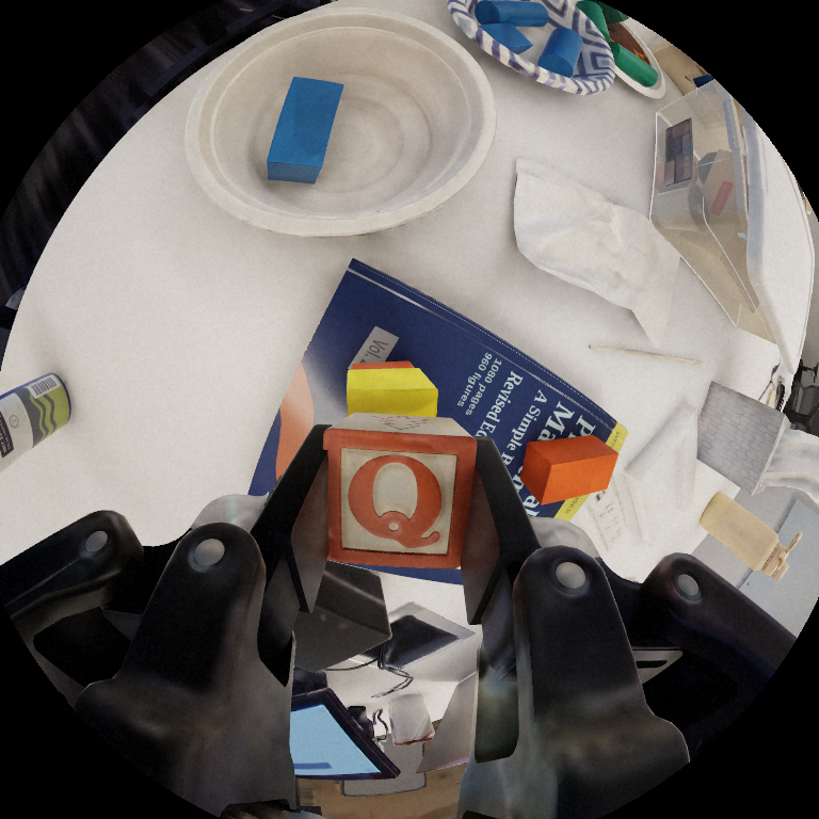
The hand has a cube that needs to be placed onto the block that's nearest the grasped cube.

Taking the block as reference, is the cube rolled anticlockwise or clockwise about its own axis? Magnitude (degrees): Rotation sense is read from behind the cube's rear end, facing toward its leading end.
clockwise, 3.5°

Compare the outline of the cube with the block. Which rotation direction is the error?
Clockwise

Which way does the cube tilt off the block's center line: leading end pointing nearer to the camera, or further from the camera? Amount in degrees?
further, 18.3°

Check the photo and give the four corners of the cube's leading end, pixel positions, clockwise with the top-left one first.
(351, 411), (455, 417), (446, 513), (349, 508)

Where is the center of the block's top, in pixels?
(393, 434)

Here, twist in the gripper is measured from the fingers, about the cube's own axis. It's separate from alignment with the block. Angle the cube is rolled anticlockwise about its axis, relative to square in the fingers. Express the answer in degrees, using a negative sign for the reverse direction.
0.9

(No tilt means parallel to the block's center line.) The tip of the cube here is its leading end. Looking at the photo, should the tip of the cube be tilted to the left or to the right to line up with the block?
To the left.

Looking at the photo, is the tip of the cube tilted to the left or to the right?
To the right.

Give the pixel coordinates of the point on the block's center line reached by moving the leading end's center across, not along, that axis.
(400, 458)

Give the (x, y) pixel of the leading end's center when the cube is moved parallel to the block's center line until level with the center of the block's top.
(392, 441)

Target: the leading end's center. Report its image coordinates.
(400, 465)

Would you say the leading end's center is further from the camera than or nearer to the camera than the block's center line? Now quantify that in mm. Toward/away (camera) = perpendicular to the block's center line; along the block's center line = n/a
further, 2.4 mm

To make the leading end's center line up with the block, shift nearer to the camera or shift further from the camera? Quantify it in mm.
nearer, 2.4 mm
